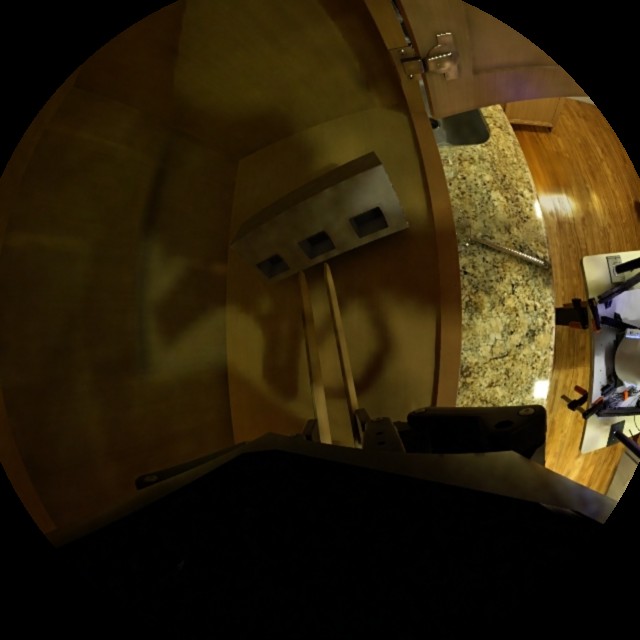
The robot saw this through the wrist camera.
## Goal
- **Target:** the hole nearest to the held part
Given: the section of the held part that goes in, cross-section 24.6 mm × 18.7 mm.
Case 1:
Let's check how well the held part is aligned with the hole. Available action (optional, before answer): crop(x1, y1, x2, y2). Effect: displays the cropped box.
crop(220, 230, 420, 430)
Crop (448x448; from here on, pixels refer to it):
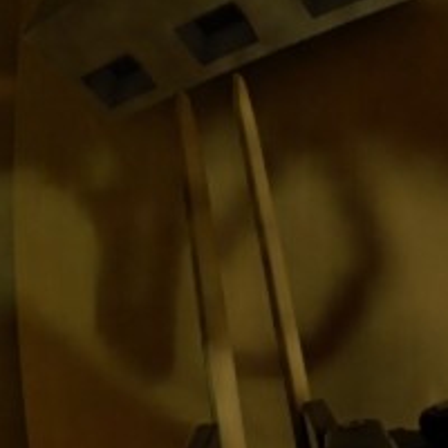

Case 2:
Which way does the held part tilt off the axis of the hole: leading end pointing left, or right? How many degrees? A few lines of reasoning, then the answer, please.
Leading end at [210, 87]
50 mm back along its center line: [230, 208]
If it were straight, that would be at [199, 194]
The difference has a component of 32.8 px right
At about 3.22 px/mm, that's 32.8 / 3.22 = 10.2 mm
Its tail end leans asin(10.2 / 50) = 12° that way, so its leading end points left
So: 12° left

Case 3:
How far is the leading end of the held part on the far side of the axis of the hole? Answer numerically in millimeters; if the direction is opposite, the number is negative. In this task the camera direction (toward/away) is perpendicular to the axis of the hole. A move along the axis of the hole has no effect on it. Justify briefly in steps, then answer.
Leading end at [210, 87], hole at [216, 34]
Gap along the axis ≈ 15.0 mm
Pushed straight in, it lands at [213, 62]
Its miss has a component of 27.6 px away from the camera
Scale that way ≈ 2.11 px/mm
Offset = 27.6 / 2.11 = 13.1 mm
So: +13.1

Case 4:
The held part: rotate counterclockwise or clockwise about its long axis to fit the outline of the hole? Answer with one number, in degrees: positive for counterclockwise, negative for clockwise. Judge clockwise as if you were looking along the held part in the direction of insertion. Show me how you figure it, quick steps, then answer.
Across its leading end, its midline runs from [180, 98] to [241, 76]
Matched to the hole, that would run from [182, 100] to [239, 73]
So it's rolled about 9° clockwise
So: +9

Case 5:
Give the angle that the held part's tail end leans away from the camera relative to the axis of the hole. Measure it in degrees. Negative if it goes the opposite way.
+9

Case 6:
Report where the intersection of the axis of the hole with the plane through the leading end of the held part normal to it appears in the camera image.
[214, 59]
